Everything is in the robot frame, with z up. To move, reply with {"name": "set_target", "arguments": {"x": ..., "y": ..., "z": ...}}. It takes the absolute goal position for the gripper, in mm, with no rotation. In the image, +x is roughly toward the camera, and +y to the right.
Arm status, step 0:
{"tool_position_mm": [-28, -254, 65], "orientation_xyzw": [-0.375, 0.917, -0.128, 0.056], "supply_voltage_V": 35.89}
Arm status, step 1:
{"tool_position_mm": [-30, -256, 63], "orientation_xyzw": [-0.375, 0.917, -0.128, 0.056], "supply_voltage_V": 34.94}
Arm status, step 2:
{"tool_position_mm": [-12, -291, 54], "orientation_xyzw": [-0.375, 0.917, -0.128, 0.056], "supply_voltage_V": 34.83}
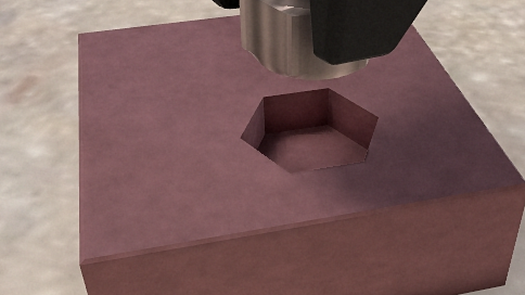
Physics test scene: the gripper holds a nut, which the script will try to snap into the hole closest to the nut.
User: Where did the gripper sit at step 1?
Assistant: [-30, -256, 63]
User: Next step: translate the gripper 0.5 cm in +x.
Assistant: {"name": "set_target", "arguments": {"x": -7, "y": -291, "z": 54}}
